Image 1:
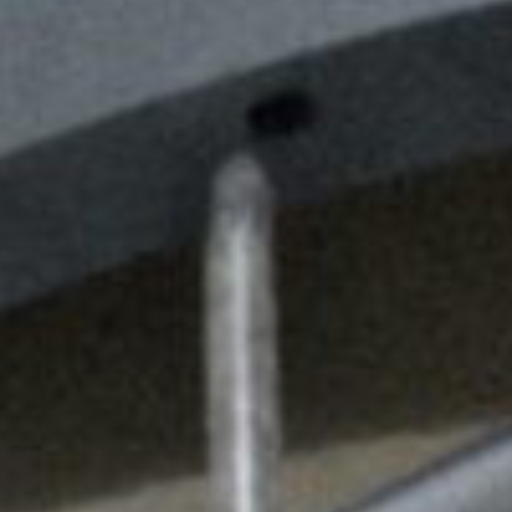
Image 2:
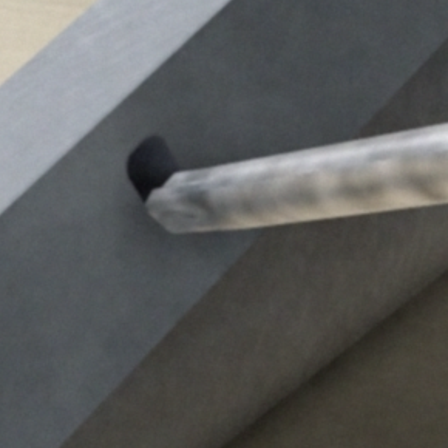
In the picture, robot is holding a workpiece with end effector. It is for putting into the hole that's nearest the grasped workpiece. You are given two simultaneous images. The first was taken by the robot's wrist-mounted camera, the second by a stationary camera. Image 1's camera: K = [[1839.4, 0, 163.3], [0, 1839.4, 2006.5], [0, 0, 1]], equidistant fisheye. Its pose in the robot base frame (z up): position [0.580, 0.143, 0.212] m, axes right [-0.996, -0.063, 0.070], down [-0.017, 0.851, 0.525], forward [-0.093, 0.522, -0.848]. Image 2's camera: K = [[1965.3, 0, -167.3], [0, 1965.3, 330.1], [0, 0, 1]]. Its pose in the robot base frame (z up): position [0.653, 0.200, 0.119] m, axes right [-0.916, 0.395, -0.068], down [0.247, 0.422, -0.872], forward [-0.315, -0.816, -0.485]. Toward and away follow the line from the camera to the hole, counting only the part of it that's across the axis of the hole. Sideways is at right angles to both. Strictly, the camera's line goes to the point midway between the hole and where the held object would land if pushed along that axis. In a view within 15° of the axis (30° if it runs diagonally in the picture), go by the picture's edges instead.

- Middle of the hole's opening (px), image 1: (282, 115)
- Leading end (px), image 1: (243, 155)
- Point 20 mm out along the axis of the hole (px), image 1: (349, 240)
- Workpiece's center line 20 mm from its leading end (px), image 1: (245, 280)
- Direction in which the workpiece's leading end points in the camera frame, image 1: [0.01, -1.00, -0.09]
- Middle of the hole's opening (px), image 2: (153, 170)
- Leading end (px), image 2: (151, 206)
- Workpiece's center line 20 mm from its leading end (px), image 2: (268, 188)
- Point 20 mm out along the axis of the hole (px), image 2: (315, 139)
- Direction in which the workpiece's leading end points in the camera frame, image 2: [-0.34, 0.02, 0.94]
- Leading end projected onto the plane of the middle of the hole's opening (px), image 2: (130, 210)
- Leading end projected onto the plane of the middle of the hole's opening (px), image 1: (234, 139)
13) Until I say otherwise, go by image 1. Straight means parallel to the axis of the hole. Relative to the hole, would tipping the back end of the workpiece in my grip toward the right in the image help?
Yes
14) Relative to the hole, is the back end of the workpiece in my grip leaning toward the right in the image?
No
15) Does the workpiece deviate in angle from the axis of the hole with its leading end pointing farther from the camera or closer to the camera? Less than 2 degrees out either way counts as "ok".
Farther
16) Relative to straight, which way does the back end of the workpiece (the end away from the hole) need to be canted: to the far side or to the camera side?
Far side
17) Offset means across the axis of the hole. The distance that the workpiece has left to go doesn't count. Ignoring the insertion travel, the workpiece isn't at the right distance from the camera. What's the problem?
It's too far from the camera.
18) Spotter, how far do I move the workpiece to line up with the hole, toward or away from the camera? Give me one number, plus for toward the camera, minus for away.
+0.9 mm
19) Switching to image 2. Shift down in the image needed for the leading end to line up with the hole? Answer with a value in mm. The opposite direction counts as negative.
-3.3
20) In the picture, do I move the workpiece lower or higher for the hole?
Move it higher in the picture.
